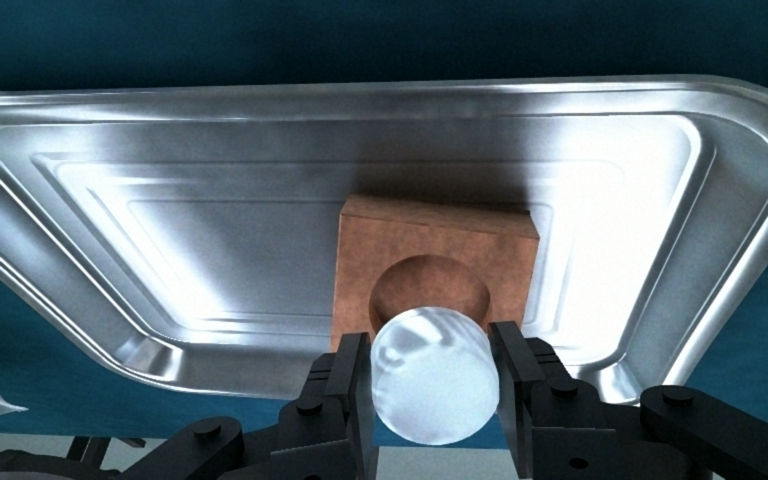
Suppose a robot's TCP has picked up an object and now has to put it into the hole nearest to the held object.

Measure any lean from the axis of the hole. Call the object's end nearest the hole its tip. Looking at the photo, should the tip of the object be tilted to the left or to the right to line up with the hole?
To the right.
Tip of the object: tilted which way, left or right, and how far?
4° to the left
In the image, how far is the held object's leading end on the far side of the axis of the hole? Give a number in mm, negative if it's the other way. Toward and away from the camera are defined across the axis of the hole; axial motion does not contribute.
3.4
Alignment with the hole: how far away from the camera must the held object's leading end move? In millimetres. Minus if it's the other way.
-3.4
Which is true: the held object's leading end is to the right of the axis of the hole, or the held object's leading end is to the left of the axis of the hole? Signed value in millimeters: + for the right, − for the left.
0.7
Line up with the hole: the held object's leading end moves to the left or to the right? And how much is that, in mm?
Left, 0.7 mm
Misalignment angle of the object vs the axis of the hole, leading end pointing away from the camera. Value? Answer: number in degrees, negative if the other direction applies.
-2
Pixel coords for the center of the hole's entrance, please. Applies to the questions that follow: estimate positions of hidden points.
[430, 311]
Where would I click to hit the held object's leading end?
[430, 358]
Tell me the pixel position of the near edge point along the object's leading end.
[432, 304]
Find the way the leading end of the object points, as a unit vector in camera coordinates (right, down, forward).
[0.02, -0.38, 0.92]
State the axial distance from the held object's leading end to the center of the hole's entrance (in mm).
19.9 mm
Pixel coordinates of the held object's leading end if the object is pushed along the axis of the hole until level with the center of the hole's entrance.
[432, 321]
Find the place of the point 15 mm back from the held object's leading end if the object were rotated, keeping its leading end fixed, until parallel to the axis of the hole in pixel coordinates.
[429, 391]
